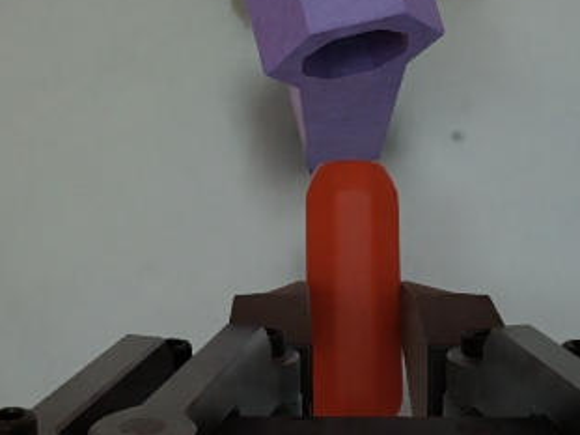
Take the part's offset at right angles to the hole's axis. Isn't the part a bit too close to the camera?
No

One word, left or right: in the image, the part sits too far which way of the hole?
left

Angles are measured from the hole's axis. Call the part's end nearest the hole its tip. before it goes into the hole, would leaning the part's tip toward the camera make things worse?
yes

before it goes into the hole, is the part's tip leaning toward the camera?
yes

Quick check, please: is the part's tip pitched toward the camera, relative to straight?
Yes

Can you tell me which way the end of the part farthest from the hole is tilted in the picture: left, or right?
Left

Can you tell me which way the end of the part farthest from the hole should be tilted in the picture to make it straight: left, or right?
Right
